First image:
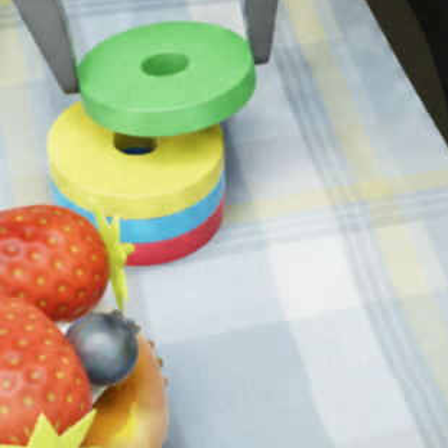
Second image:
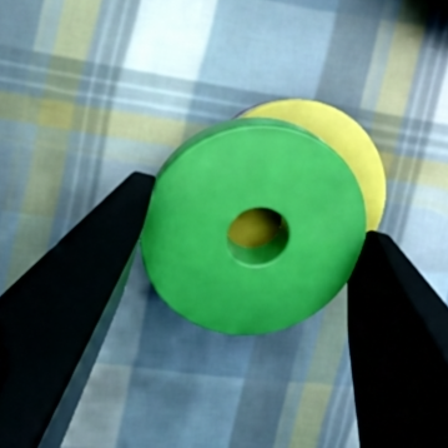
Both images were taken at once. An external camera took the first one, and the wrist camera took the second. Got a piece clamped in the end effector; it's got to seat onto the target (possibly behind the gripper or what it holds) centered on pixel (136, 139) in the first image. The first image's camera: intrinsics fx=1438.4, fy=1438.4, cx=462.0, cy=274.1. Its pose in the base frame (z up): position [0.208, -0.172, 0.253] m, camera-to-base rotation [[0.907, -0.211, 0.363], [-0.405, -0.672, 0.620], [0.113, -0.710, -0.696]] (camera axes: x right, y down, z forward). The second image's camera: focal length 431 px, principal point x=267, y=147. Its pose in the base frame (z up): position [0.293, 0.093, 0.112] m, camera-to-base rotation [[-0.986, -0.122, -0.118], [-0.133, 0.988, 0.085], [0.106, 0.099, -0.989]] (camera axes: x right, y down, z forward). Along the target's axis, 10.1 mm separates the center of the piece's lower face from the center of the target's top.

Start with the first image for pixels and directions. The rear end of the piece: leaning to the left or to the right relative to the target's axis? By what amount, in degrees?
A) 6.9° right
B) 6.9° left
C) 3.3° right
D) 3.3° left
B
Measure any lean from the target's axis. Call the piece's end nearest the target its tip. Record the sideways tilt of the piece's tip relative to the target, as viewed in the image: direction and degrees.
Right, 6.9°
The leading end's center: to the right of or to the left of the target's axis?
right
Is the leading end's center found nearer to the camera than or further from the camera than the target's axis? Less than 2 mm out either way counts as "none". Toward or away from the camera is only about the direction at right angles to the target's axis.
further
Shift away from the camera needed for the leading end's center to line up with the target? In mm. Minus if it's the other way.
-6.9
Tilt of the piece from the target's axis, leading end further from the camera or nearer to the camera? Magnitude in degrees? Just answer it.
7.0° nearer
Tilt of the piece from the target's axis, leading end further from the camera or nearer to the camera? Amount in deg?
7.0° nearer
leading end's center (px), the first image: x=169, y=90
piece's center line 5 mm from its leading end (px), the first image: x=166, y=73
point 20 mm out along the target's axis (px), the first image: x=132, y=75
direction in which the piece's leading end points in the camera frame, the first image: [0.03, 0.78, 0.63]
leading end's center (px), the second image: x=252, y=220
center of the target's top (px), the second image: x=295, y=194
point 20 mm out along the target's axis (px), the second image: x=314, y=216
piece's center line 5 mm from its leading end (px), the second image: x=256, y=230
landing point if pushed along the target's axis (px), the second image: x=249, y=208
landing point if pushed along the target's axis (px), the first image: x=171, y=121
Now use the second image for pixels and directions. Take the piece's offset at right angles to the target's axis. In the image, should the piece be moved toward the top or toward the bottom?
Top
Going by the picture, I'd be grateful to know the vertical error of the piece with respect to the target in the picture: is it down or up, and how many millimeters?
Down, 3.2 mm
